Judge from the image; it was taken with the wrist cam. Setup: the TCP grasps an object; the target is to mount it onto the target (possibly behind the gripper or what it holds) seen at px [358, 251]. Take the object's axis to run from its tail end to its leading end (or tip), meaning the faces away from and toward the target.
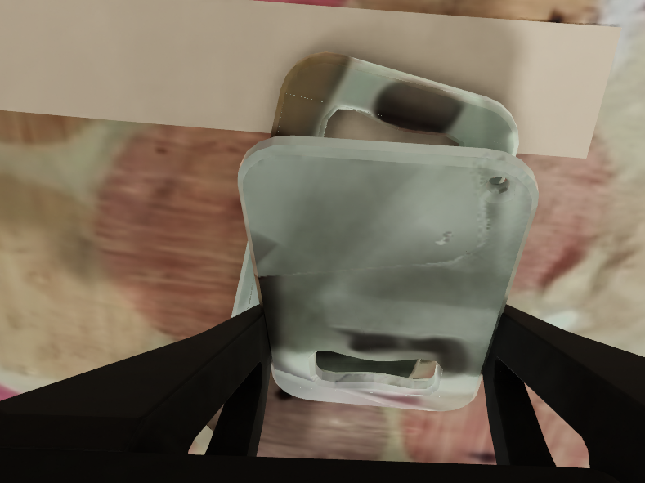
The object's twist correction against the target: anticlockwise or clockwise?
The twist correction is clockwise.

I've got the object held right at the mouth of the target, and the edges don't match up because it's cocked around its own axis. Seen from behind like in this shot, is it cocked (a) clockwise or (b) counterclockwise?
b

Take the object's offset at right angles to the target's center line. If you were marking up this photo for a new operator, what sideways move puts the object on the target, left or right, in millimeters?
Left, 5.5 mm

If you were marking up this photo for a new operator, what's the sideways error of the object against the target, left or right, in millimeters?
Right, 5.5 mm

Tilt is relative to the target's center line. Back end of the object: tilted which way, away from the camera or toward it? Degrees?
Away from the camera, 16°

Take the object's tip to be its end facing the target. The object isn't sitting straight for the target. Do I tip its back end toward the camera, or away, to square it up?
Toward

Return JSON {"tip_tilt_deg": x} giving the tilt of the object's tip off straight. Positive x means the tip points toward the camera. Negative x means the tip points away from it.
{"tip_tilt_deg": 16}
